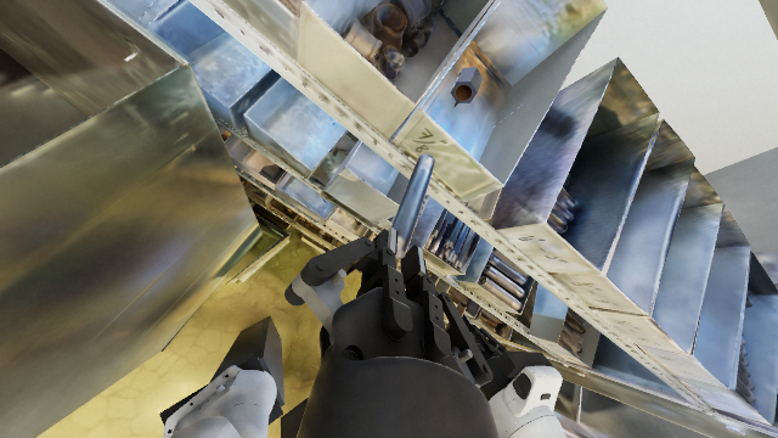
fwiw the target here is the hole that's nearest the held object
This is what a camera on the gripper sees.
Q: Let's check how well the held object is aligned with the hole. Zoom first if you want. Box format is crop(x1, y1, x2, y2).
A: crop(330, 60, 520, 250)
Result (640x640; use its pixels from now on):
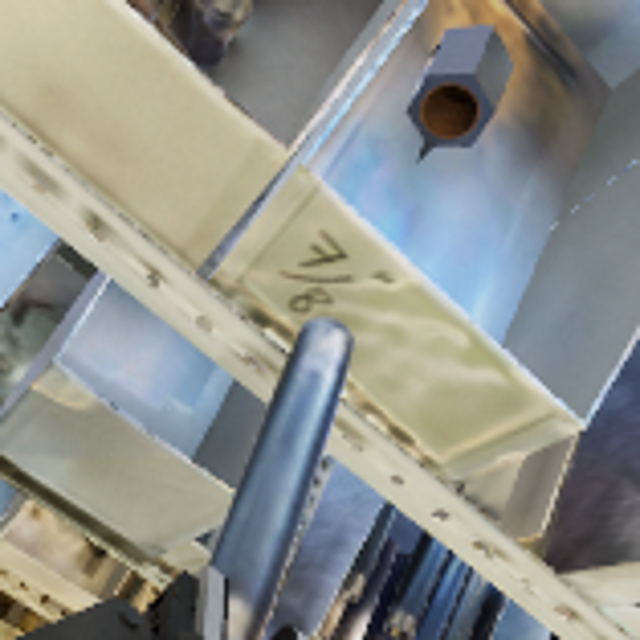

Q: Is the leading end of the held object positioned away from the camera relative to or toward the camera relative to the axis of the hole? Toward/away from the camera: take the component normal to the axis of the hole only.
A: Toward

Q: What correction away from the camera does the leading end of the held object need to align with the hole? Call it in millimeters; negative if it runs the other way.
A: +6.4

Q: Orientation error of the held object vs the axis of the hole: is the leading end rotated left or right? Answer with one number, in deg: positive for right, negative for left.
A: -3

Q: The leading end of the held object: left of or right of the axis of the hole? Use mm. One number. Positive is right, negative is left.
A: -9.3

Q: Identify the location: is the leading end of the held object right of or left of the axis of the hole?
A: Left

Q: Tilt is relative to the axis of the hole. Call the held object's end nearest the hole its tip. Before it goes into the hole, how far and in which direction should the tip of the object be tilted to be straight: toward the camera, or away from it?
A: 8° toward the camera

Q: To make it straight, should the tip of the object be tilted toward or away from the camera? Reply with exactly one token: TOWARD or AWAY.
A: TOWARD
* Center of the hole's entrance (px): [449, 112]
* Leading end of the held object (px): [326, 339]
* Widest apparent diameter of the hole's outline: 54 px
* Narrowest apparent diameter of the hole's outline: 50 px
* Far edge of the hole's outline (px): [439, 135]
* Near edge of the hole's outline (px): [460, 87]
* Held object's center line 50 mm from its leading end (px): [289, 445]
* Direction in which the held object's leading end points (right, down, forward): [0.32, -0.80, 0.50]
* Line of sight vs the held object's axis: 44°
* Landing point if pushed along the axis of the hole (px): [434, 90]
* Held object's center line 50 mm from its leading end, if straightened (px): [277, 453]
